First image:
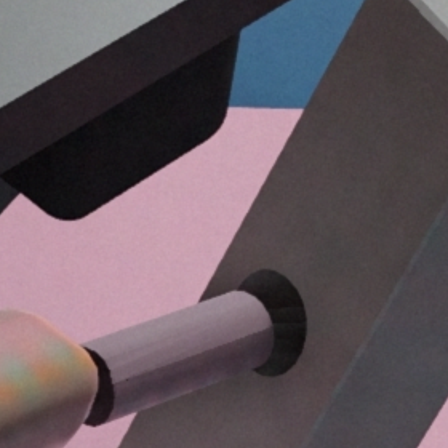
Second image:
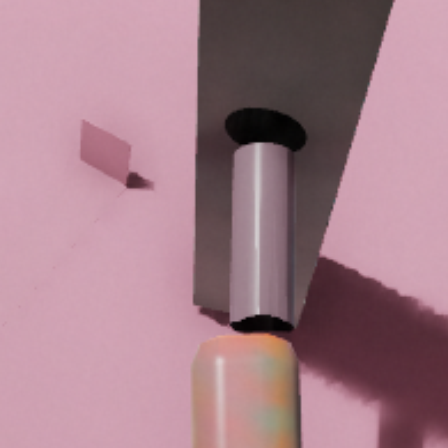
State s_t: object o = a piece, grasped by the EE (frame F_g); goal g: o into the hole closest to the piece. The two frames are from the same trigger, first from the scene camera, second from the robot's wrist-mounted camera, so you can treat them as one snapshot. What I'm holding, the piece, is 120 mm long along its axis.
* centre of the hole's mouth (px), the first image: [268, 323]
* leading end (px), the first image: [244, 329]
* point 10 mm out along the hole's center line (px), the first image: [202, 326]
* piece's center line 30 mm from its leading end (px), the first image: [64, 402]
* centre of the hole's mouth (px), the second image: [265, 131]
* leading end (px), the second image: [264, 155]
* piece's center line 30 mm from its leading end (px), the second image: [269, 354]
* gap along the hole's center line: 4.0 mm
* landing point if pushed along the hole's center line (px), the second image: [269, 133]
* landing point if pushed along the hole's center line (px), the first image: [270, 328]

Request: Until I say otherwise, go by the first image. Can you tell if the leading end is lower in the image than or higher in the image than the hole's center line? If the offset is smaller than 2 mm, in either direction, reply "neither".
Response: neither

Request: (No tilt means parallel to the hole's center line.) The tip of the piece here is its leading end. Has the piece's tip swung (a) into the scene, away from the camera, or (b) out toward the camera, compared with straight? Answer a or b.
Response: a

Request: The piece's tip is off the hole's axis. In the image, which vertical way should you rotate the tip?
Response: Down

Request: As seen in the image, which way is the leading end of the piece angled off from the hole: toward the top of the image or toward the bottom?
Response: top
